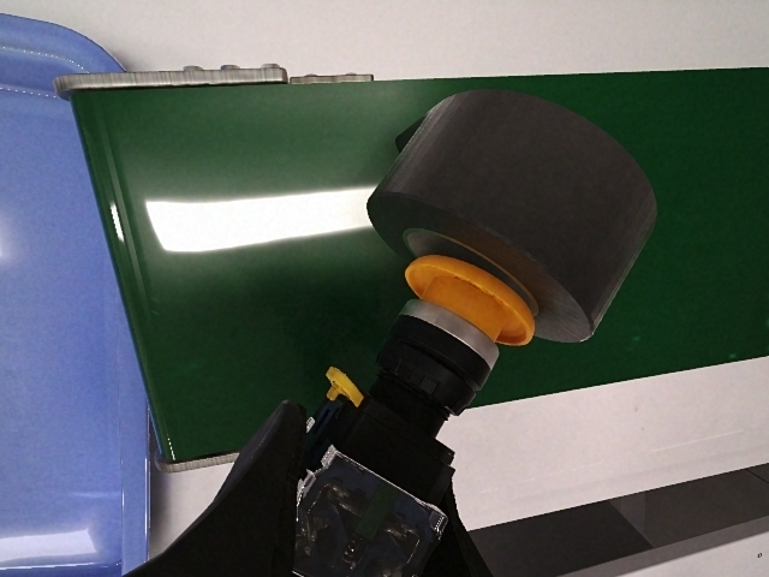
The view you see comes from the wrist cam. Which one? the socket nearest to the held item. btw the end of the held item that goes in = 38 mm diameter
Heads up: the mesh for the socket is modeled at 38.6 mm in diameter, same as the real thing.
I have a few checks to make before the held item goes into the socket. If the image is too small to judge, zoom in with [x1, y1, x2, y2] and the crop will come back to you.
[200, 117, 660, 577]
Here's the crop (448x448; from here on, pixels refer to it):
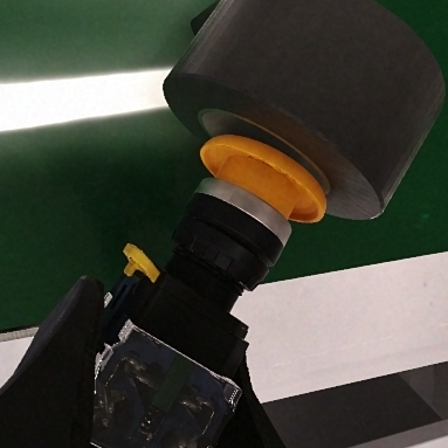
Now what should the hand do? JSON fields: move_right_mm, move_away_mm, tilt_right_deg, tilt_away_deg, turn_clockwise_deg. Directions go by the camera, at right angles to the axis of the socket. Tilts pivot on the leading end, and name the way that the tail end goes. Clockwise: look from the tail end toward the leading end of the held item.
{"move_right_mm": -3.8, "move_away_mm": -2.5, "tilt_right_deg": -2, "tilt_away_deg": 8, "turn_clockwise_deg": 0}
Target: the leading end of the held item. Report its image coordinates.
(266, 169)
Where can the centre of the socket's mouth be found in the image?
(259, 154)
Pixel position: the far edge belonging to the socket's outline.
(251, 168)
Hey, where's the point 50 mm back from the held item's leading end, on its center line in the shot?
(173, 330)
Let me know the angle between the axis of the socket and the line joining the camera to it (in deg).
74°
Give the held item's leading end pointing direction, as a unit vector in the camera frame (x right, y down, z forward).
[0.53, -0.81, 0.27]
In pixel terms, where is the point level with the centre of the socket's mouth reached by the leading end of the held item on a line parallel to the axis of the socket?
(270, 163)
